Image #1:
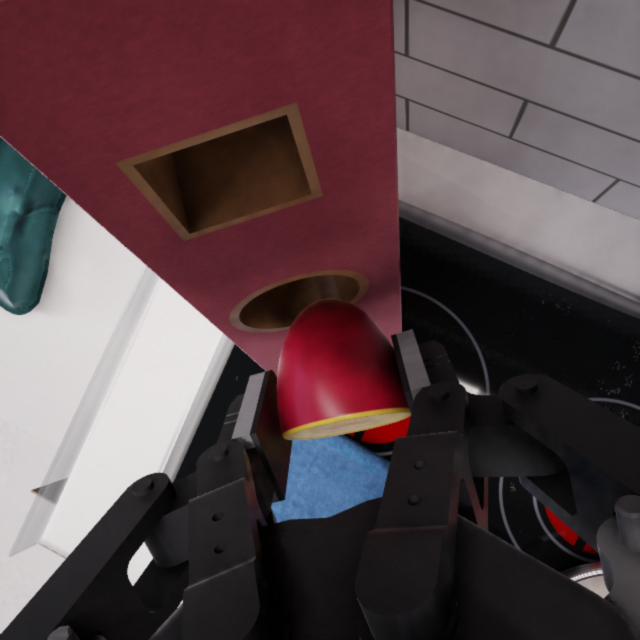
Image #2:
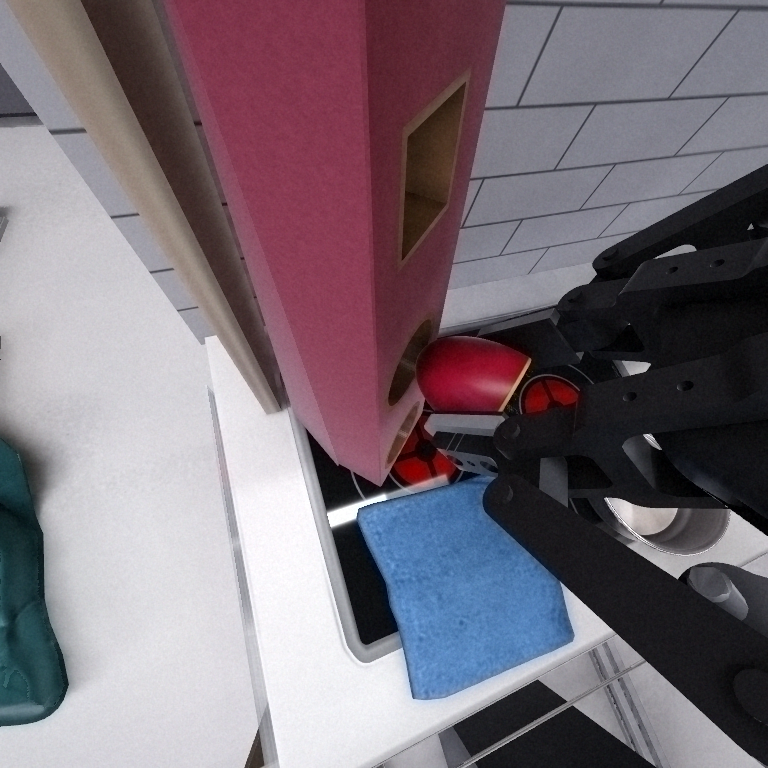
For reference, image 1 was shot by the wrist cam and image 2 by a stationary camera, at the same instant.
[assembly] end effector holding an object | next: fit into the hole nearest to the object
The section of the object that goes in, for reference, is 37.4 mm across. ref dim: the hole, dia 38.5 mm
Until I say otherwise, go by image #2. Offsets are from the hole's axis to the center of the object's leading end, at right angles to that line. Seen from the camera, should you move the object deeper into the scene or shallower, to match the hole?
Shallower
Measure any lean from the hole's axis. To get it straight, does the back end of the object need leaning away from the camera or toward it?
Away from the camera
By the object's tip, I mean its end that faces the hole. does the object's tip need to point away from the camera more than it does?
no
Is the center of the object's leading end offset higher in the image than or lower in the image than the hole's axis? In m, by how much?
0.005 m higher
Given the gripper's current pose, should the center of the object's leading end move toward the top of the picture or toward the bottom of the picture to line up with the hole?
down
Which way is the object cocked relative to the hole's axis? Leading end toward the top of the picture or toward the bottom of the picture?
up
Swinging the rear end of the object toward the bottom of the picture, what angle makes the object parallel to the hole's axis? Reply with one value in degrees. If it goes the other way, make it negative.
-5
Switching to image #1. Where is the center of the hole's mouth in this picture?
[300, 303]
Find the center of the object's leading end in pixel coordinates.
[323, 300]
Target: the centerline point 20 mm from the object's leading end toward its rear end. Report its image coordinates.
[335, 362]
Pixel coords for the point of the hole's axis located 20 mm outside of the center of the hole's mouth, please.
[317, 364]
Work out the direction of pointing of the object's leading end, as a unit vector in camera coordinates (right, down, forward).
[-0.18, -0.94, 0.29]
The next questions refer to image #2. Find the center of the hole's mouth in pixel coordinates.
[410, 363]
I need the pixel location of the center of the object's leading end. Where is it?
[419, 354]
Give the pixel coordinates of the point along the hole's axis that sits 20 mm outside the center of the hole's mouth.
[455, 383]
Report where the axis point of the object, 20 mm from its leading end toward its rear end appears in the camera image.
[461, 377]
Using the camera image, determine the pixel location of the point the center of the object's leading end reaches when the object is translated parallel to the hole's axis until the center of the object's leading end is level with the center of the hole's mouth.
[418, 354]
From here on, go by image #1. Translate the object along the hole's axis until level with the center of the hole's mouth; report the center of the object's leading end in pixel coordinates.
[323, 299]
